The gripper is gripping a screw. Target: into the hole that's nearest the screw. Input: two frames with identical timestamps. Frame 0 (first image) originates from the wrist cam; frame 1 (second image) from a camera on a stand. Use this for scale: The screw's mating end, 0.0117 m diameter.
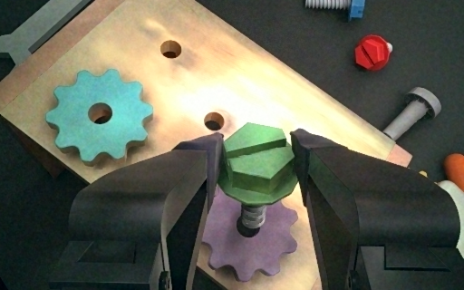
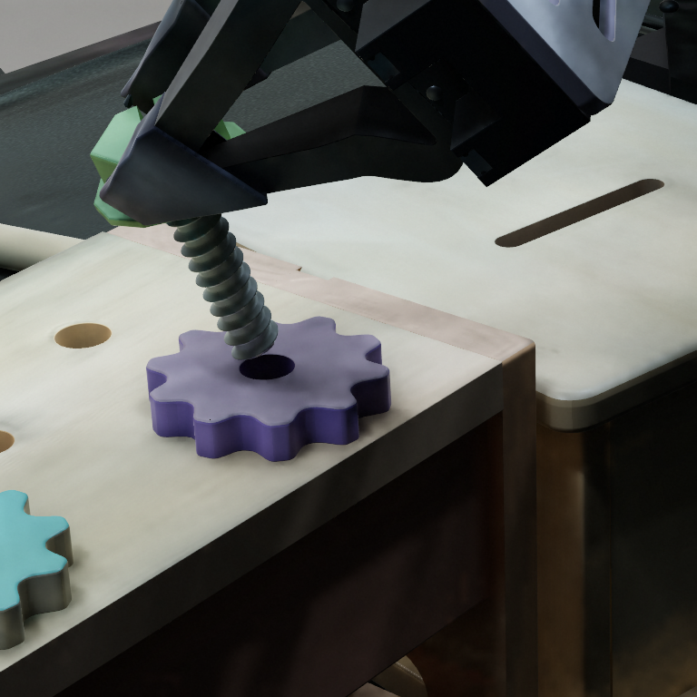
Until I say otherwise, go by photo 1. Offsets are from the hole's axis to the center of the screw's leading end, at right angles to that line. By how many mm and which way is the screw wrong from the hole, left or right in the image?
0.9 mm right
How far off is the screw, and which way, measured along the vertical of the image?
2.3 mm toward the top
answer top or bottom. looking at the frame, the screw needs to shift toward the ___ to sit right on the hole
bottom
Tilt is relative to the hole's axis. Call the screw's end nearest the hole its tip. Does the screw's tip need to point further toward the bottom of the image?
No
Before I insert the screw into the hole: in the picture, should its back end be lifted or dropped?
Dropped
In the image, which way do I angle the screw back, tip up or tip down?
Tip up
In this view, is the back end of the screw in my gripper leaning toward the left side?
Yes
